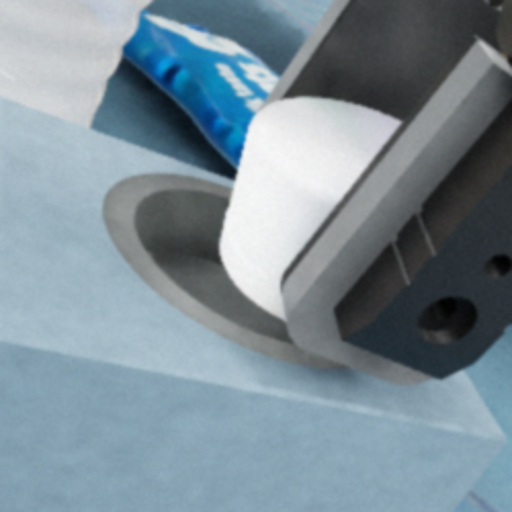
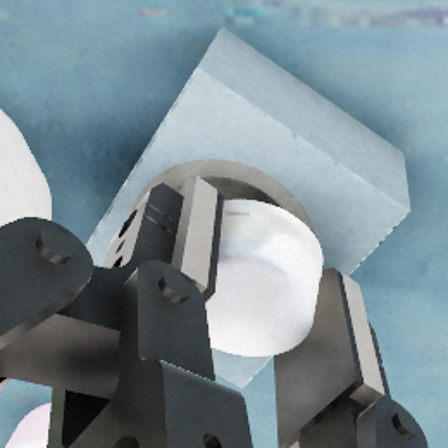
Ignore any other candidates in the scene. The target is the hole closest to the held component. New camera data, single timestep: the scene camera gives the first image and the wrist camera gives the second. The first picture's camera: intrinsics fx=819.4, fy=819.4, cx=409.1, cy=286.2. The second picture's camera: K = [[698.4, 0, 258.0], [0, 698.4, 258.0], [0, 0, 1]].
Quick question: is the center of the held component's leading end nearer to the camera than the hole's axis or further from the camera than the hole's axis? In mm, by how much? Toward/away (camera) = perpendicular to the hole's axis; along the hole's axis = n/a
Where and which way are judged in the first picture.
nearer, 1.1 mm
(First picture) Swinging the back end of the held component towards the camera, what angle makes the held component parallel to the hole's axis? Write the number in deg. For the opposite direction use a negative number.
-9
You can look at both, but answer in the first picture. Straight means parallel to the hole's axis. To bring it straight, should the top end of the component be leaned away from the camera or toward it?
Lean it 9 degrees away from the camera.
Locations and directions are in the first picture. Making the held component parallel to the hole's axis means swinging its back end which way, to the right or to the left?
right
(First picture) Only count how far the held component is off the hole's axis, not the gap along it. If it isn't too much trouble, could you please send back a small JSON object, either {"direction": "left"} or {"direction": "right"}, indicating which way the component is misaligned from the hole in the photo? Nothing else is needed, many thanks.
{"direction": "right"}
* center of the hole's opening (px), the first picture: (256, 262)
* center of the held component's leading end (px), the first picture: (324, 270)
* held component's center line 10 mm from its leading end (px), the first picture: (348, 210)
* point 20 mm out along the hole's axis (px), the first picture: (325, 141)
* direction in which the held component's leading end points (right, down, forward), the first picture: [-0.37, 0.77, 0.52]
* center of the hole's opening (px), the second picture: (222, 245)
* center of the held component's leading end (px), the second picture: (255, 248)
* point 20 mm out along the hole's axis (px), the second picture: (206, 298)
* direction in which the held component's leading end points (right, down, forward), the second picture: [0.18, -0.71, 0.69]
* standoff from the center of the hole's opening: 4.7 mm
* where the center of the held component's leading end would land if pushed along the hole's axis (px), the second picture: (257, 237)
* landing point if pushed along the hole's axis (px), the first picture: (308, 296)
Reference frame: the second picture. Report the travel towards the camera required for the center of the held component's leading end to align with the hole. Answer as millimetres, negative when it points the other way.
-4.8
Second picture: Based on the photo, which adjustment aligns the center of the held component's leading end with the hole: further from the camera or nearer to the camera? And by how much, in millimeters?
further, 4.8 mm
